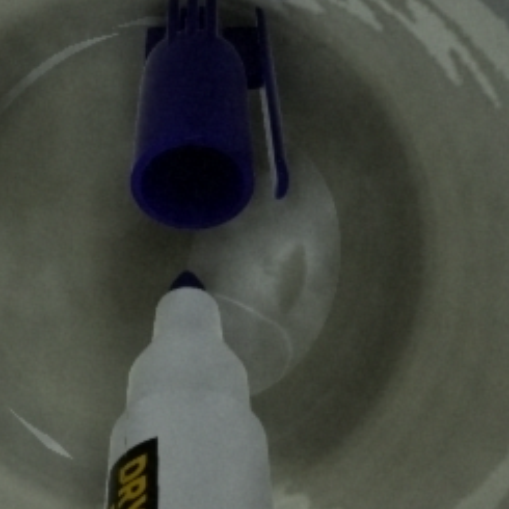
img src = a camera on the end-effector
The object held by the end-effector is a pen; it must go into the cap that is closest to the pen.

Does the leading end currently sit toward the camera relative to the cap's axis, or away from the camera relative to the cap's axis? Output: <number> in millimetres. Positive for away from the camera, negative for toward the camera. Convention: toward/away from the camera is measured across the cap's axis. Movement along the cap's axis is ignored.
5.1
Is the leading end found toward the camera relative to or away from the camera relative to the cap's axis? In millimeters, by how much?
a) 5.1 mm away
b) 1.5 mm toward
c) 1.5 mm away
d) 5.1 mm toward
a
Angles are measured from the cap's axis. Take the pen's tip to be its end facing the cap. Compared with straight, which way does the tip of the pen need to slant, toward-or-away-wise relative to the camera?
Toward the camera
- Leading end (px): [187, 275]
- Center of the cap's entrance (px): [192, 186]
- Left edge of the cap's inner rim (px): [140, 185]
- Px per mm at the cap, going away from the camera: 6.0
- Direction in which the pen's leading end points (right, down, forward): [0.04, -0.54, 0.84]
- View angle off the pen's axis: 35°
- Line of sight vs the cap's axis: 41°
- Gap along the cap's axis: 10.7 mm
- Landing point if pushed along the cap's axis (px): [188, 215]
